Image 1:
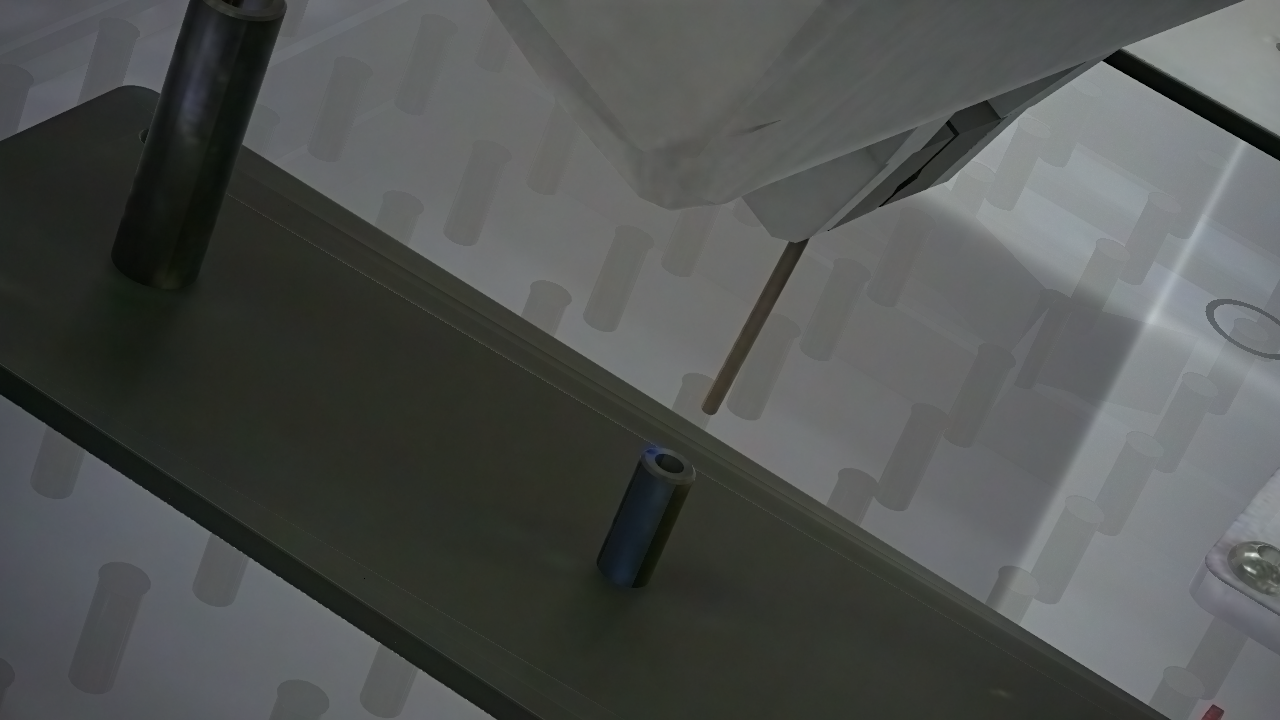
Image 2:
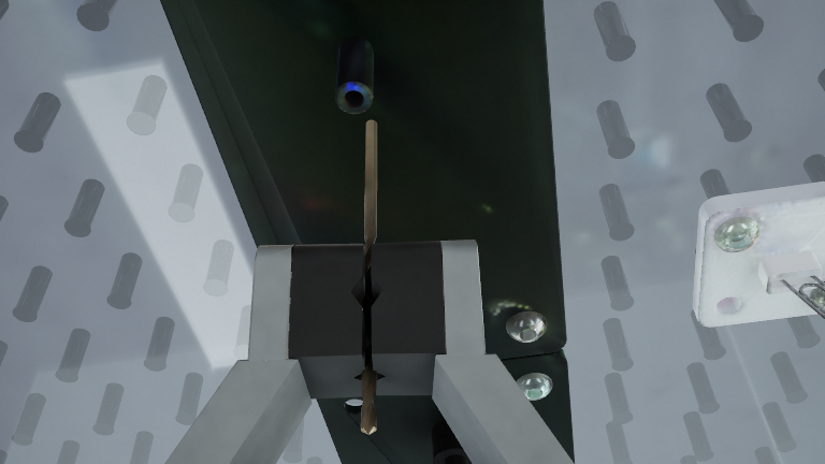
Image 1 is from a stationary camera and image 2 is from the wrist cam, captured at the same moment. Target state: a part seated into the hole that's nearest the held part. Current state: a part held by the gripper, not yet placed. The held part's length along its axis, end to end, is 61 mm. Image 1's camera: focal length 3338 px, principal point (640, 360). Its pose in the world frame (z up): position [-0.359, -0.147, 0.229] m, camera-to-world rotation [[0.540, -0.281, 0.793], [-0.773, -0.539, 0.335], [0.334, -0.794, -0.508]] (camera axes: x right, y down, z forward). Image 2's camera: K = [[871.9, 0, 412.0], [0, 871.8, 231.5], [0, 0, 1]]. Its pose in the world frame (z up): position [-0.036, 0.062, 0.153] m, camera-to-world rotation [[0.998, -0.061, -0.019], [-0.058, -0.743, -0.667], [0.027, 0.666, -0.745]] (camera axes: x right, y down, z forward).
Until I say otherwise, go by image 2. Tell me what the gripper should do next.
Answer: Tilt the part's back end 4 degrees nearer to the camera, pivoting on its leading end. Move the part 3.2 mm to the left. Then slide it straight in.
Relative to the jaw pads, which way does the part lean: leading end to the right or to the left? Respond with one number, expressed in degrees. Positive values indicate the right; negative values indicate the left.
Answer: 0
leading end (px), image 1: (708, 410)
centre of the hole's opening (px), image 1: (669, 463)
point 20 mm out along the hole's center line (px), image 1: (728, 328)
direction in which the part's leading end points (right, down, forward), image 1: [-0.39, 0.75, 0.54]
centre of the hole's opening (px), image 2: (354, 99)
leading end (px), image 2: (371, 123)
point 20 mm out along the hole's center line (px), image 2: (351, 167)
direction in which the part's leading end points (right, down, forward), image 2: [-0.03, -0.72, 0.69]
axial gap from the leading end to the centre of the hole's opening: 7.2 mm
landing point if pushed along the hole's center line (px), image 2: (371, 100)
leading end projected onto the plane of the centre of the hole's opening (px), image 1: (687, 457)
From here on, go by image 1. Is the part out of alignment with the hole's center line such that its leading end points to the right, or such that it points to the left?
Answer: left
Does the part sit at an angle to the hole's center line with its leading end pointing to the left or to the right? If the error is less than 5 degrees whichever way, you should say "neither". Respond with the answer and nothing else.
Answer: neither
